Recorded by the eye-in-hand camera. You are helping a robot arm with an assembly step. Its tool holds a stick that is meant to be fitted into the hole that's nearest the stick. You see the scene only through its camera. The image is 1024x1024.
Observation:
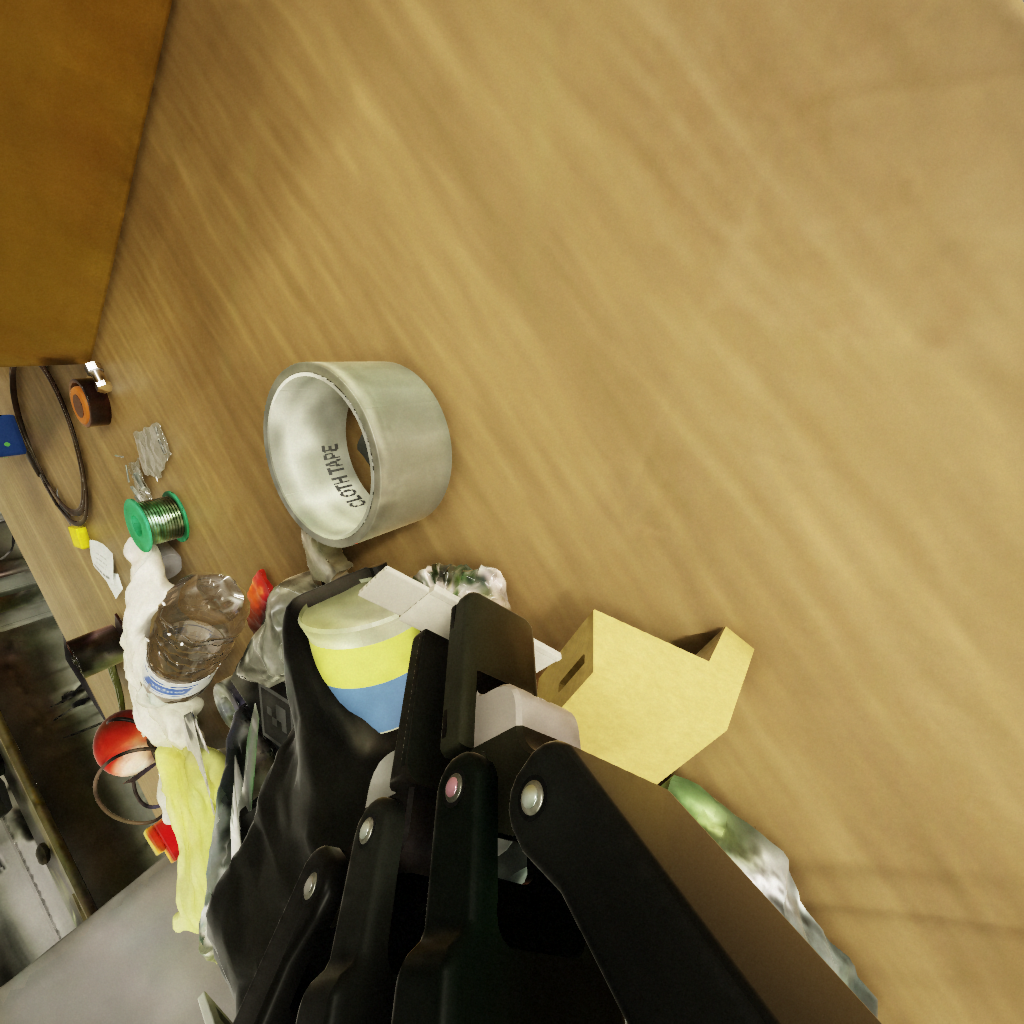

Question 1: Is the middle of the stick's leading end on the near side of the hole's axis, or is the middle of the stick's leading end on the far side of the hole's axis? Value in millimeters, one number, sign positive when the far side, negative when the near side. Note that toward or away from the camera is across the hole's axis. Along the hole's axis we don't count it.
-16

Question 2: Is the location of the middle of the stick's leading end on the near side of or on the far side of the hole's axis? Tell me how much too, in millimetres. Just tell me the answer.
Near side, 16 mm

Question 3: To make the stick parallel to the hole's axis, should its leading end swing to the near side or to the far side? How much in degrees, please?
Near side, 22.9°

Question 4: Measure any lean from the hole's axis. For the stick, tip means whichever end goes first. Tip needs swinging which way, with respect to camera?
Toward the camera.

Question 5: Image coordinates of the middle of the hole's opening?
(571, 673)

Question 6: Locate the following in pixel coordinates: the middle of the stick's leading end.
(542, 667)

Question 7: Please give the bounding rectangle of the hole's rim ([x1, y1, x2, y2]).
[558, 652, 584, 693]

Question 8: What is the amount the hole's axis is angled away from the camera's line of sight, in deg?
70.0°

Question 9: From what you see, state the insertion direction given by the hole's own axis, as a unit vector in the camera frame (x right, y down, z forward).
[0.90, 0.42, 0.11]

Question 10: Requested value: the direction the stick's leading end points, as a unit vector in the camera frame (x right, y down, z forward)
[0.73, 0.51, 0.46]

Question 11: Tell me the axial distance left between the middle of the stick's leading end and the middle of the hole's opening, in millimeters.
15 mm

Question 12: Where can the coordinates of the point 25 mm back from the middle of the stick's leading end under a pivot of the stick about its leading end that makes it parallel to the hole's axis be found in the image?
(461, 632)

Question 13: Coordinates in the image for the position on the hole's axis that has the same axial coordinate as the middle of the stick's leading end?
(530, 655)

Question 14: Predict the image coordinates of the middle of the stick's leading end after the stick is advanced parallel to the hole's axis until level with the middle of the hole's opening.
(587, 687)
